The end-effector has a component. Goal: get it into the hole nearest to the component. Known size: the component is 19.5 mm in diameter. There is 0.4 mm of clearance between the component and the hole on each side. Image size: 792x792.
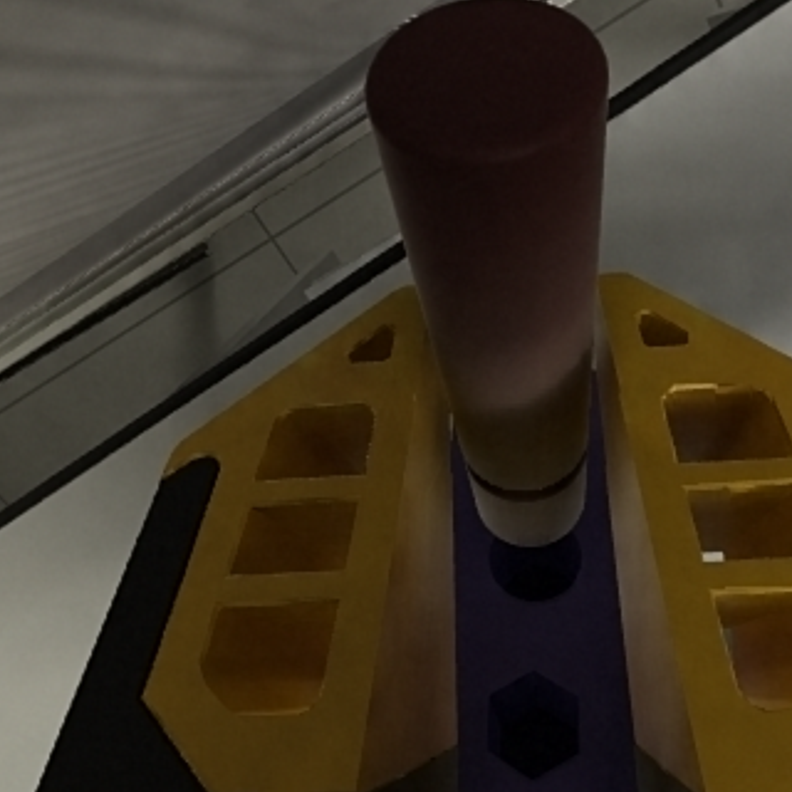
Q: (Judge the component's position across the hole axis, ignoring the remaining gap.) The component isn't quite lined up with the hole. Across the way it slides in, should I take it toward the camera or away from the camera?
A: away
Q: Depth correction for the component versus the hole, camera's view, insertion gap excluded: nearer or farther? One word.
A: farther
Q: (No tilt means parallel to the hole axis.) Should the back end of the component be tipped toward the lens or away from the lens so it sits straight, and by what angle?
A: Away from the lens, 6°
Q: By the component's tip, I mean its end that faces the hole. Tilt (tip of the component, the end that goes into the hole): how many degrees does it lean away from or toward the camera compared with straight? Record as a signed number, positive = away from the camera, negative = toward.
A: 6°
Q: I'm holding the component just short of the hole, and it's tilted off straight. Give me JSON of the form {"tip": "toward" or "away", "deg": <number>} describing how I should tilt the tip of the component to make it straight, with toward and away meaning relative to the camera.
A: {"tip": "toward", "deg": 6}
